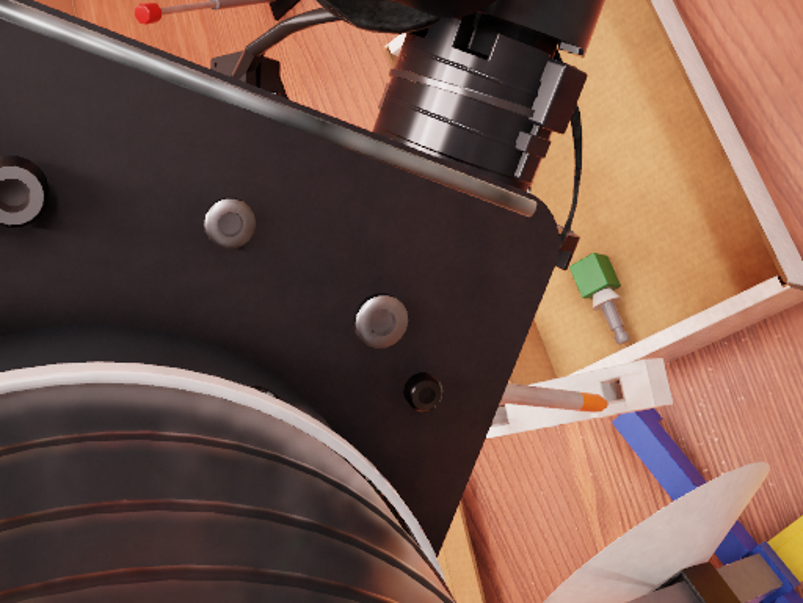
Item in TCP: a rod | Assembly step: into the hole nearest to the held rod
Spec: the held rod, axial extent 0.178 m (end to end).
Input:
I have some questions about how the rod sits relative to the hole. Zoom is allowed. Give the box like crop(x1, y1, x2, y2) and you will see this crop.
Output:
crop(510, 310, 670, 470)
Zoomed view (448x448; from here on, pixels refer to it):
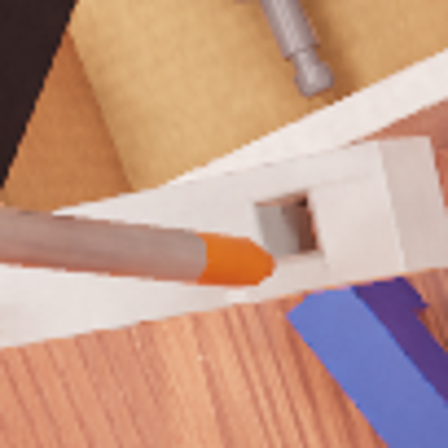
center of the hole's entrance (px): (285, 228)
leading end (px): (266, 265)
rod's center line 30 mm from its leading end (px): (87, 245)
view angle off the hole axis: 25 degrees
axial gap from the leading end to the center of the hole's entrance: 4.3 mm
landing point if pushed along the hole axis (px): (284, 264)
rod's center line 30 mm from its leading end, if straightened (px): (126, 275)

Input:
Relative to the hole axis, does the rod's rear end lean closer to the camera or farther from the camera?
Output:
farther
